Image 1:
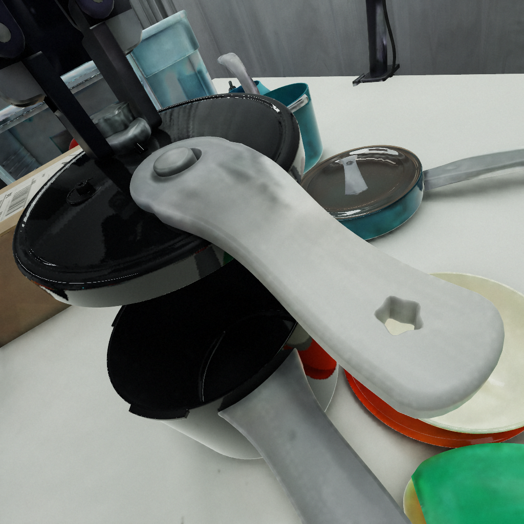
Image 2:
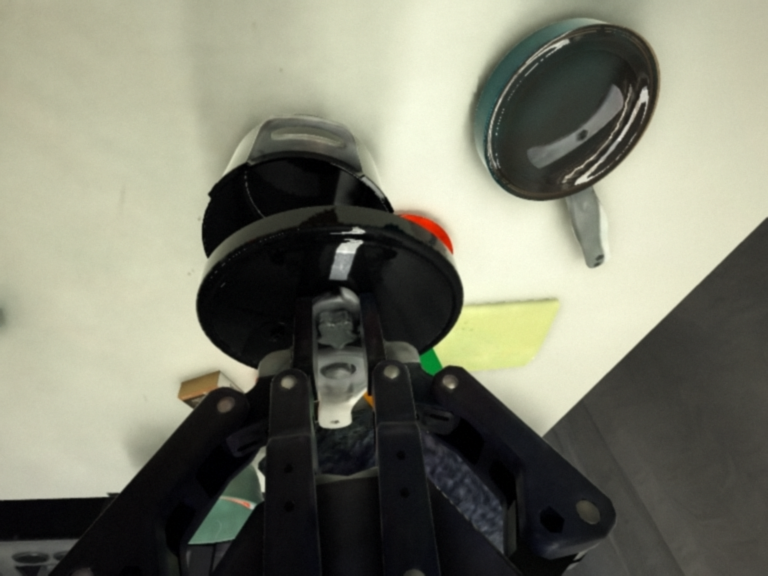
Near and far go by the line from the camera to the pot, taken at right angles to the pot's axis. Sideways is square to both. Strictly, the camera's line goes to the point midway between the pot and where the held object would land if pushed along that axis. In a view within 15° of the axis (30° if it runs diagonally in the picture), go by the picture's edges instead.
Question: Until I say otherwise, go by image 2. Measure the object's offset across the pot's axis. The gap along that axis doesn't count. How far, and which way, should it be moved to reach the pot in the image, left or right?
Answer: 17.6 mm left

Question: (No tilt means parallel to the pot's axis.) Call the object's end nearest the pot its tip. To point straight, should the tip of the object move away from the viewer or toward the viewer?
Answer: away

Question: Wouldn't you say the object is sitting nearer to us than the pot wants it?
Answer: Yes
